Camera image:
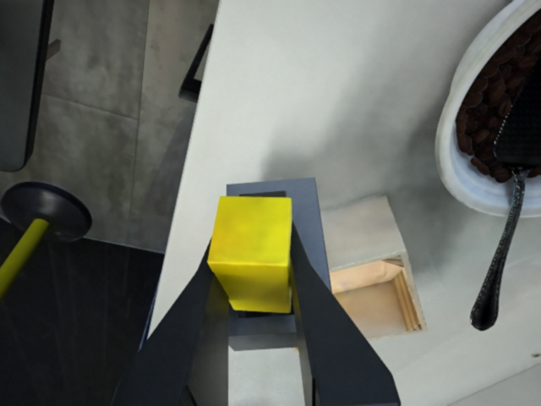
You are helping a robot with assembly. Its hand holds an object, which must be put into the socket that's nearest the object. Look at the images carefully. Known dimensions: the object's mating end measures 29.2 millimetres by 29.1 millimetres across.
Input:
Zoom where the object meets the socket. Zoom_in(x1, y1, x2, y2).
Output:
zoom_in(210, 210, 350, 350)
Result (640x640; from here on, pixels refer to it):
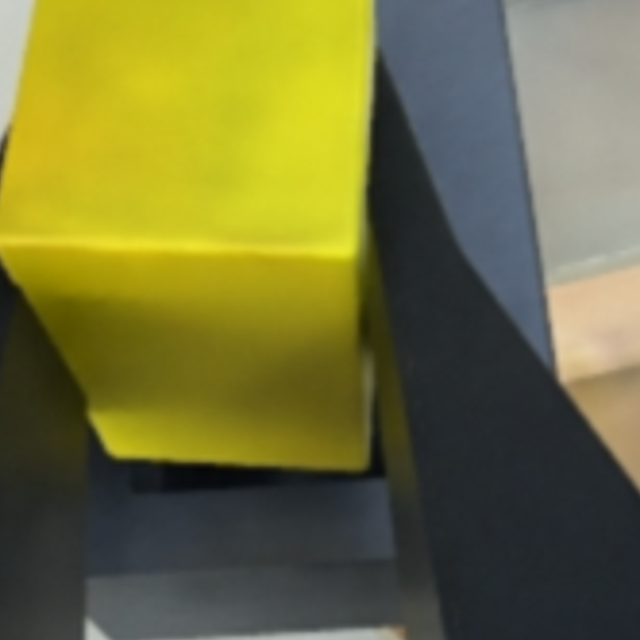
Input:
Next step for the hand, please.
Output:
Twist the object 7 degrees counterclockwise, as seen from its back end. Then push it straight in.
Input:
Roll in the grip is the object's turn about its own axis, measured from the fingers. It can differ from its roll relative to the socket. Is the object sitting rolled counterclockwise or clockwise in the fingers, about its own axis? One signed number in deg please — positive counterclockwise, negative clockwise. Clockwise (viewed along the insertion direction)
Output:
-7
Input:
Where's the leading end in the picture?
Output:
(249, 338)
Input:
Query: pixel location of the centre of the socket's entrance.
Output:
(258, 356)
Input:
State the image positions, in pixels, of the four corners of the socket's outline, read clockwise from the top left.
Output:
(132, 245), (375, 228), (397, 477), (130, 495)
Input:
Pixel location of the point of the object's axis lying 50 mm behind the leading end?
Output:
(197, 141)
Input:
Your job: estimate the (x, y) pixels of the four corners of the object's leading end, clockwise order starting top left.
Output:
(141, 217), (379, 226), (369, 473), (108, 459)
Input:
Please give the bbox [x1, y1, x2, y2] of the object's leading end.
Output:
[108, 217, 379, 473]
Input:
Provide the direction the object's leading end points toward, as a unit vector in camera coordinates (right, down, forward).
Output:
[0.08, 0.55, 0.83]
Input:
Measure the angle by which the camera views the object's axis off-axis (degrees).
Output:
20 degrees
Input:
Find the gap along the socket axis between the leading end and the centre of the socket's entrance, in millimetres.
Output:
7.1 mm
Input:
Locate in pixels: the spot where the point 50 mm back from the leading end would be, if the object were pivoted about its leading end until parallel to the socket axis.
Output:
(197, 148)
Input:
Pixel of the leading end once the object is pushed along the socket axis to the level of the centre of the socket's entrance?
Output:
(254, 358)
